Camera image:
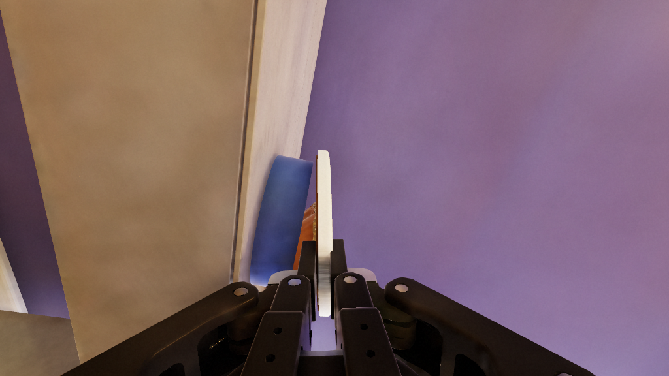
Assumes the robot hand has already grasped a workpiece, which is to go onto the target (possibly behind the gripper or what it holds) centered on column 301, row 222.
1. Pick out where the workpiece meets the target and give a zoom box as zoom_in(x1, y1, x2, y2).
zoom_in(180, 80, 470, 370)
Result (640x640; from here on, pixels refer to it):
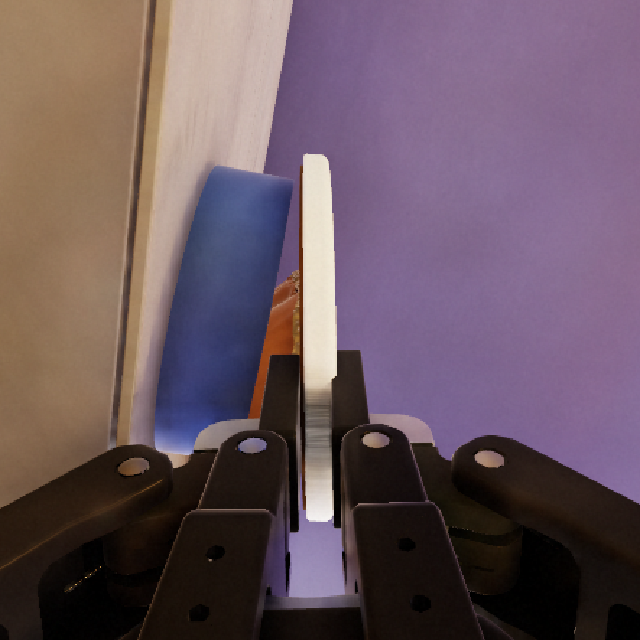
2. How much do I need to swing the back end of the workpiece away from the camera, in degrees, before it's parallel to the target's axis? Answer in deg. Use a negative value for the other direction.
+5
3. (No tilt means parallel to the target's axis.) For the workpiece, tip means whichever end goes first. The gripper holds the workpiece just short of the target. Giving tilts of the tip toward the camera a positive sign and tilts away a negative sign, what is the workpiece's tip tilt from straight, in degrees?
-5°
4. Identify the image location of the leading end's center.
(302, 330)
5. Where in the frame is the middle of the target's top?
(268, 314)
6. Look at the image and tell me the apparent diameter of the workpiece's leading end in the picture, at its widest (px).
366 px
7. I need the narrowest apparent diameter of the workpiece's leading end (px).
6 px
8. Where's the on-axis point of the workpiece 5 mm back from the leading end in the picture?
(319, 329)
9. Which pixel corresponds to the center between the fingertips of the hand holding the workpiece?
(316, 391)
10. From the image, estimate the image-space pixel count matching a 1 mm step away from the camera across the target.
0.0
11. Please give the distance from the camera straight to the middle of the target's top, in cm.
21.2 cm
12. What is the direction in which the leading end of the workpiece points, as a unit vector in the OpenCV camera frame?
[-1.00, 0.01, -0.05]
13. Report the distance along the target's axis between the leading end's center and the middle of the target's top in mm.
10 mm
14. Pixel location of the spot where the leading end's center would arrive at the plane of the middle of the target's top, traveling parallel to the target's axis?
(267, 324)
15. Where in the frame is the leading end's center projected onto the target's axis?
(299, 320)
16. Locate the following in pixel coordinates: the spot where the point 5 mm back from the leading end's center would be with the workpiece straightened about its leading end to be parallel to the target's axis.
(319, 333)
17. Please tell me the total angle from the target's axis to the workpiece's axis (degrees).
12 deg
